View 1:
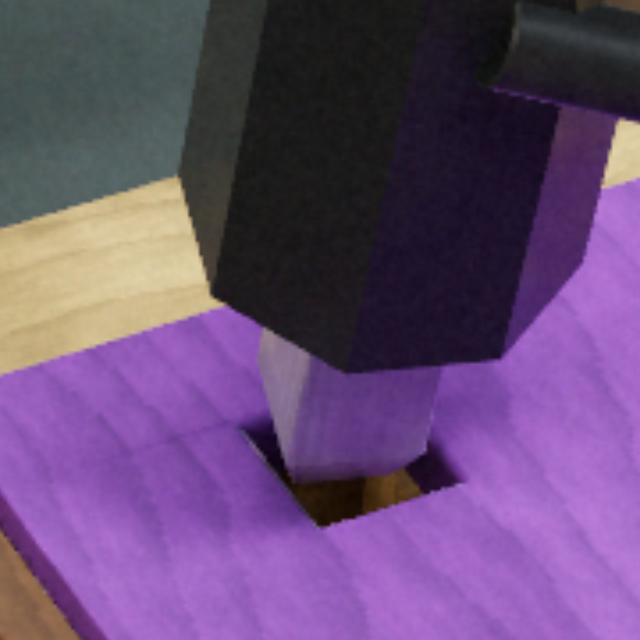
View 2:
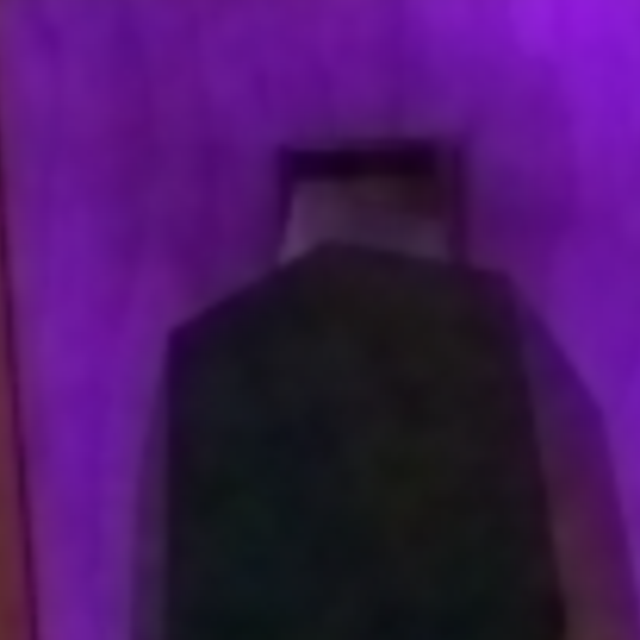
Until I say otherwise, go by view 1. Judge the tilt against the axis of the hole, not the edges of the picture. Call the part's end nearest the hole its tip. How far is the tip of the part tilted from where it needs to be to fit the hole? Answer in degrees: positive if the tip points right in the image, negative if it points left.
-6°
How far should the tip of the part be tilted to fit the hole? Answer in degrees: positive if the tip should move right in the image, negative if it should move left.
+6°
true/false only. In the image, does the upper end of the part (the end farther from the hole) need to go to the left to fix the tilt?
true
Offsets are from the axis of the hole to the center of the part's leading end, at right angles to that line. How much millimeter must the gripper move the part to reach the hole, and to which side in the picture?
1.4 mm to the right
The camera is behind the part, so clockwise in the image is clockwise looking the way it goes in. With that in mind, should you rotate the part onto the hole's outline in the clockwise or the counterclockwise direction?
Rotate it in the counterclockwise direction.
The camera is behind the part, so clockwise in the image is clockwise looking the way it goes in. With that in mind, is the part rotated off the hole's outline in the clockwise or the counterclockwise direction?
It's rotated off in the clockwise direction.
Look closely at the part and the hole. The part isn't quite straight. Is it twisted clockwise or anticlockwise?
clockwise
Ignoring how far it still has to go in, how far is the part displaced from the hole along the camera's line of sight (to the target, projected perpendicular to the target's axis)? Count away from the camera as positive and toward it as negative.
-1.0 mm
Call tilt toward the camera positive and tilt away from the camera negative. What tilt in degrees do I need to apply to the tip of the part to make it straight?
+10°
